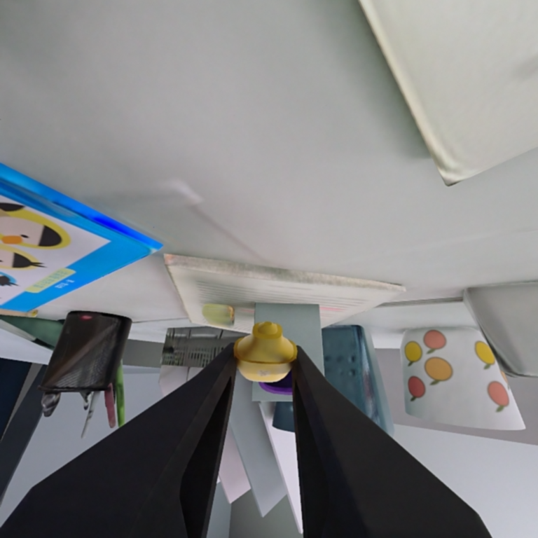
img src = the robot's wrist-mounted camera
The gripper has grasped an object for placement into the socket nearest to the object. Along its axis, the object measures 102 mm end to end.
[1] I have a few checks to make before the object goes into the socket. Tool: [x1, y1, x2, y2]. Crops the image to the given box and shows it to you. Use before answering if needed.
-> [200, 320, 340, 460]
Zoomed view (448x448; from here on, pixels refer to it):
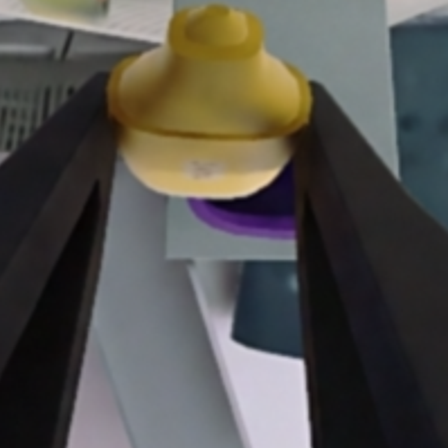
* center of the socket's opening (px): (277, 184)
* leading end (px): (202, 166)
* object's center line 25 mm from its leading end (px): (204, 148)
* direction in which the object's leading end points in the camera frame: [-0.03, 0.52, 0.86]
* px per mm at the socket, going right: 4.7

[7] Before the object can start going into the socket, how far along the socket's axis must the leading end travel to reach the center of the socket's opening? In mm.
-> Unclear from nearly end-on: roughly 0 to 15 mm. A side view would settle it.
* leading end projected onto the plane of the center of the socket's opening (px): (200, 165)
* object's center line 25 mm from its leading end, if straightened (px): (206, 172)

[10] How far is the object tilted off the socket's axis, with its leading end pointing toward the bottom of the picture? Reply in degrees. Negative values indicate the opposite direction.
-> 9

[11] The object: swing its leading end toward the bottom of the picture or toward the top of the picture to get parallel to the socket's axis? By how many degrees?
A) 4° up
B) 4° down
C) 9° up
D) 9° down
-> C

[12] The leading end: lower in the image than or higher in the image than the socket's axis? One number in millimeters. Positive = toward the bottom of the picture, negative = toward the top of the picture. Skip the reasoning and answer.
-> -4

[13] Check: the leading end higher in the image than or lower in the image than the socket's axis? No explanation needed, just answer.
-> higher

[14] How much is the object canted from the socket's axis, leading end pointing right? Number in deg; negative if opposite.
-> 1
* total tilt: 9°
